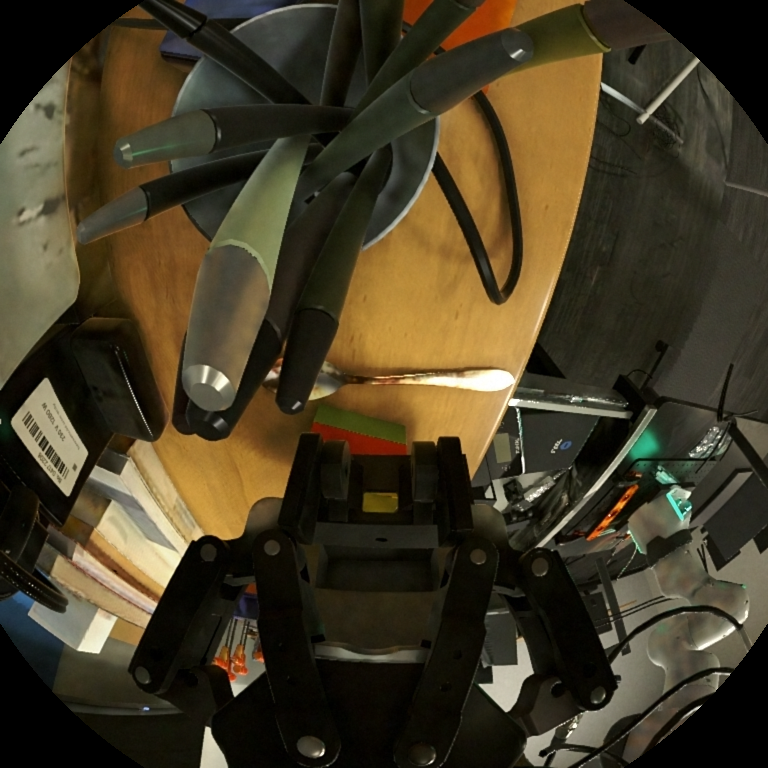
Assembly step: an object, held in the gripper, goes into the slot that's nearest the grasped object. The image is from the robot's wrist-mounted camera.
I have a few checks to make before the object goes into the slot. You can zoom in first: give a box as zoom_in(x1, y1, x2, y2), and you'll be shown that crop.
zoom_in(180, 340, 480, 640)
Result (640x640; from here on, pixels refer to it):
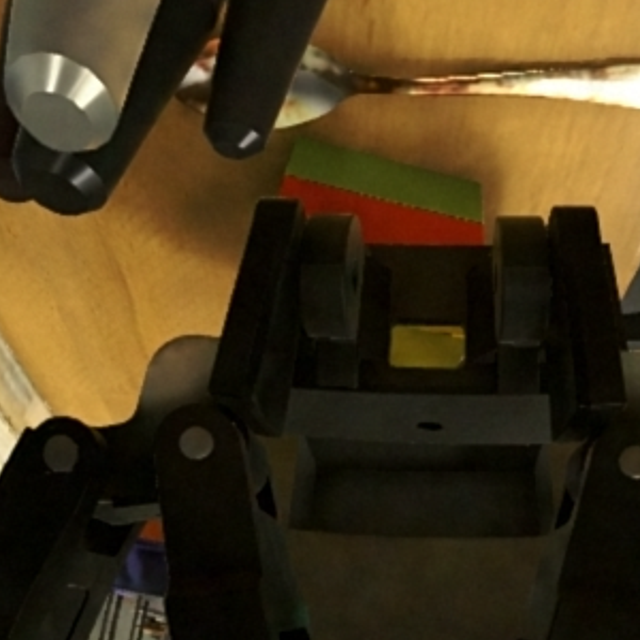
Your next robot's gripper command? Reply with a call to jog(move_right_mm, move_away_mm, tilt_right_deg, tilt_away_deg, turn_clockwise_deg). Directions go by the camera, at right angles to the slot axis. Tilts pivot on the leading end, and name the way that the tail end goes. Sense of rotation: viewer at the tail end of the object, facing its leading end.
jog(-3.5, -4.6, 1, 7, 0)
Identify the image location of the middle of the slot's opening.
(422, 484)
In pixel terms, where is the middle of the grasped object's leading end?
(431, 377)
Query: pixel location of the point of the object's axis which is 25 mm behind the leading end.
(428, 328)
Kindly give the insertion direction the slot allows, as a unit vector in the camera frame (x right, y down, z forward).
[0.01, 0.82, 0.58]
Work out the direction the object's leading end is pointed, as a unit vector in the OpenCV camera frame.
[0.02, 0.75, 0.67]
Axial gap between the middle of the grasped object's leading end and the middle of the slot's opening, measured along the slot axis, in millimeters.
58.1 mm
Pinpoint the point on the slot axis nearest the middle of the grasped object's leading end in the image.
(417, 395)
